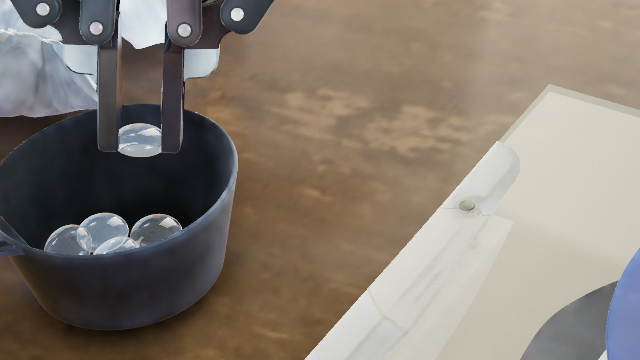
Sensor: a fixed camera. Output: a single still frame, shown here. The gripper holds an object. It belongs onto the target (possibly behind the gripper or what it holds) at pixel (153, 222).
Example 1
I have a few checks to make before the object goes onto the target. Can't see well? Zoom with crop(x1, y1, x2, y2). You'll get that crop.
crop(70, 60, 260, 250)
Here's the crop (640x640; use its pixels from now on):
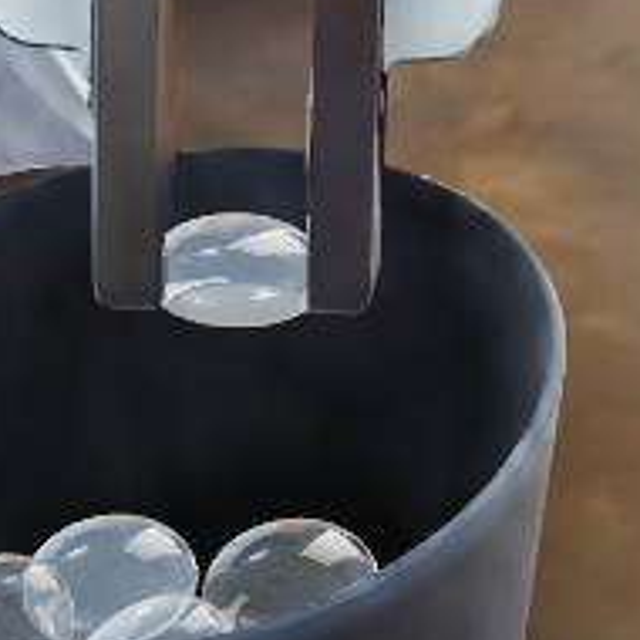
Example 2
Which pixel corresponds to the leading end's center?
[236, 303]
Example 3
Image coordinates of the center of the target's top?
[282, 546]
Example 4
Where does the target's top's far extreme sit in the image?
[276, 515]
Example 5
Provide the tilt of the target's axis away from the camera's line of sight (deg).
53°
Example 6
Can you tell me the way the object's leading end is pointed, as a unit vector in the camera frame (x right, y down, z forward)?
[-0.04, 0.93, 0.36]
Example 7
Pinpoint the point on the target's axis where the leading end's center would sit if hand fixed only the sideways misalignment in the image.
[234, 302]
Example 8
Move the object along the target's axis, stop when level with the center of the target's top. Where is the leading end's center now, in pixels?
[284, 547]
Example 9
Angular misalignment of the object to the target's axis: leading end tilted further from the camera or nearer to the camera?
Nearer
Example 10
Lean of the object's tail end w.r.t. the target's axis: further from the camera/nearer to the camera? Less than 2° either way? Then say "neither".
Further
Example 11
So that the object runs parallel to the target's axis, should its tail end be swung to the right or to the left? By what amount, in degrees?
Left, 11°
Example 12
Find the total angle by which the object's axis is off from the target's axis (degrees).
18°
